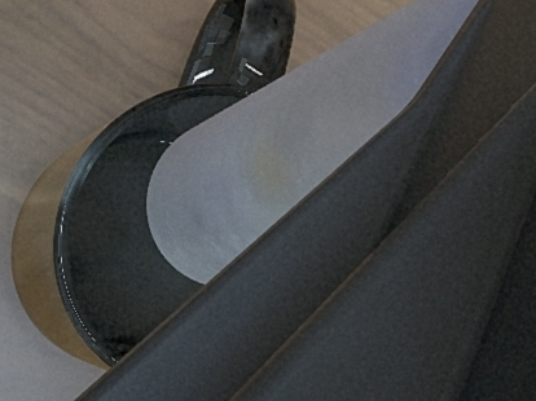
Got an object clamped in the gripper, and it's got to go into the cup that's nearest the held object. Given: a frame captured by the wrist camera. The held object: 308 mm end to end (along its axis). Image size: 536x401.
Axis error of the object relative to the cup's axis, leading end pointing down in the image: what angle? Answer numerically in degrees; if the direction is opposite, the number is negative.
2
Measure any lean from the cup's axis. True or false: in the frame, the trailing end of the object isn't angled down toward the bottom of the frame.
True
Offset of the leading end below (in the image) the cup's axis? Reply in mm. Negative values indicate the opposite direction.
-8
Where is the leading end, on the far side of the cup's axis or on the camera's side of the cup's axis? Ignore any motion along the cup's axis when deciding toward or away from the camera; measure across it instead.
camera's side
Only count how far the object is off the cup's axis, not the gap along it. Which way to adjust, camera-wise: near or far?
Far.
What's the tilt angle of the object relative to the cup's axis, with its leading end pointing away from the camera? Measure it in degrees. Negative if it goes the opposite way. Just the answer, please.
-1
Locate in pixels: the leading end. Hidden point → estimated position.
(232, 201)
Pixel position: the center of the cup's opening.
(222, 233)
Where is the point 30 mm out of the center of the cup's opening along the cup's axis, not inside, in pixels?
(255, 228)
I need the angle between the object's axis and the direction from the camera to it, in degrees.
19
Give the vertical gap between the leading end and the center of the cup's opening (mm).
27
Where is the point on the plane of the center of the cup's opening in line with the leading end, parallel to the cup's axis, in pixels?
(204, 207)
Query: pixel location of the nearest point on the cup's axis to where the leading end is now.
(252, 229)
